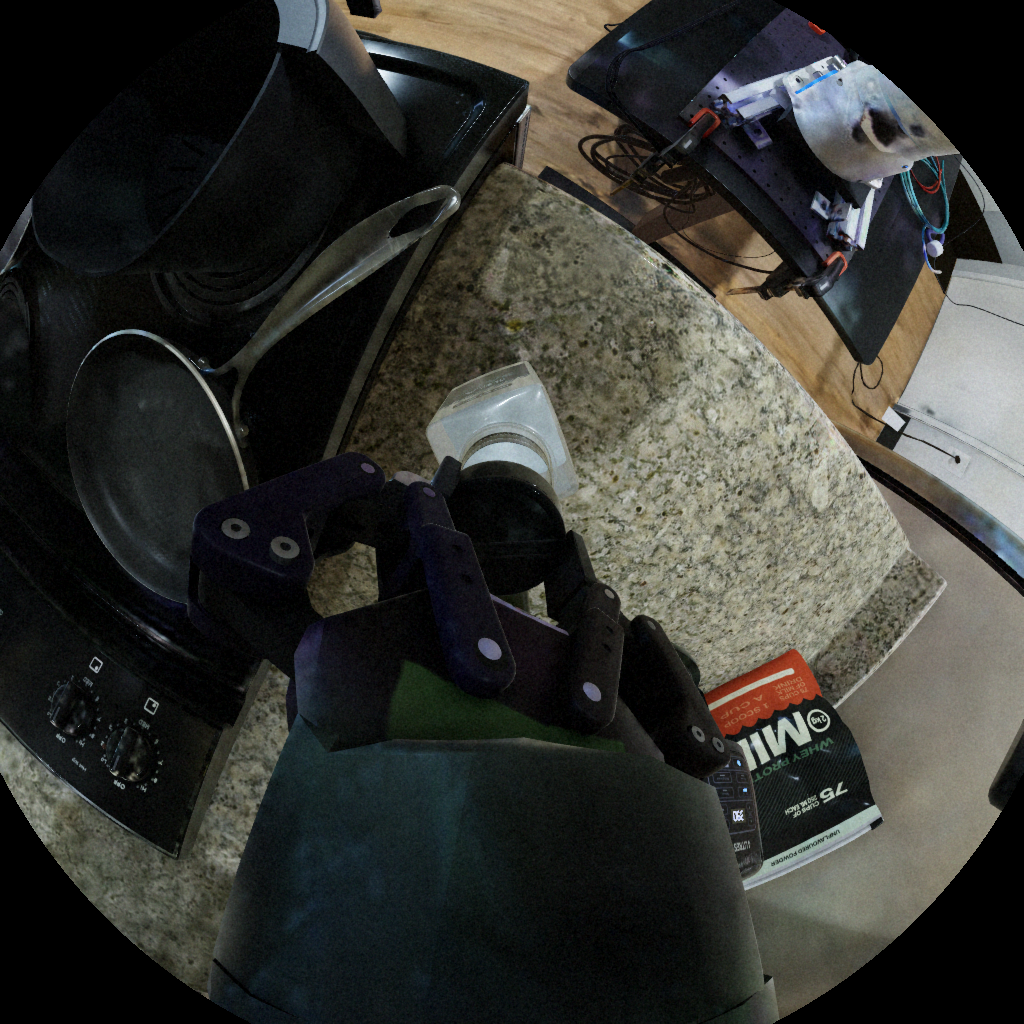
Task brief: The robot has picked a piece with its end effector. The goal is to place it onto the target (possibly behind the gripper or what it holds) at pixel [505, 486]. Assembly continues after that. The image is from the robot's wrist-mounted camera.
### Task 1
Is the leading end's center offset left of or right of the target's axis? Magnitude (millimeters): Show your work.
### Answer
Leading end at (498, 519), target at (505, 486)
Gap along the axis ≈ 28.6 mm
Pushed straight on, it lands at (499, 491)
Its miss has a component of 6.2 px left
Scale that way ≈ 2.02 px/mm
Offset = 6.2 / 2.02 = 3.1 mm
Answer: left, 3.1 mm
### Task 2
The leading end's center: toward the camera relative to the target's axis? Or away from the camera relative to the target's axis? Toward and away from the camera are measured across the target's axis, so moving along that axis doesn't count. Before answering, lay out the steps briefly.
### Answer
Leading end at (498, 519), target at (505, 486)
Gap along the axis ≈ 28.6 mm
Pushed straight on, it lands at (499, 491)
Its miss has a component of 5.0 px away from the camera
Scale that way ≈ 1.84 px/mm
Offset = 5.0 / 1.84 = 2.7 mm
Answer: away
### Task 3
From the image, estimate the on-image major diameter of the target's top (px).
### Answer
98 px
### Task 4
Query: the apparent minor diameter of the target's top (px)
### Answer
89 px
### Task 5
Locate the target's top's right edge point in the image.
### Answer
(554, 486)
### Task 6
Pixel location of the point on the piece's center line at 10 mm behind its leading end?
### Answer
(497, 531)
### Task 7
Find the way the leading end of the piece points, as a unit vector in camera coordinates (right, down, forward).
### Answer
[0.02, -0.46, 0.89]
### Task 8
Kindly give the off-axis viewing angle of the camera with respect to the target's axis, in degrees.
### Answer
24°
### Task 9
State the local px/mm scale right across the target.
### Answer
2.0
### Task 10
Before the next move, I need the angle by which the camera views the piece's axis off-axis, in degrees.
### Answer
29°
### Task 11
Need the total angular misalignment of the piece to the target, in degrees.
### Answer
3°
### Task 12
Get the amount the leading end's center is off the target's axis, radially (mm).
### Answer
4.1 mm
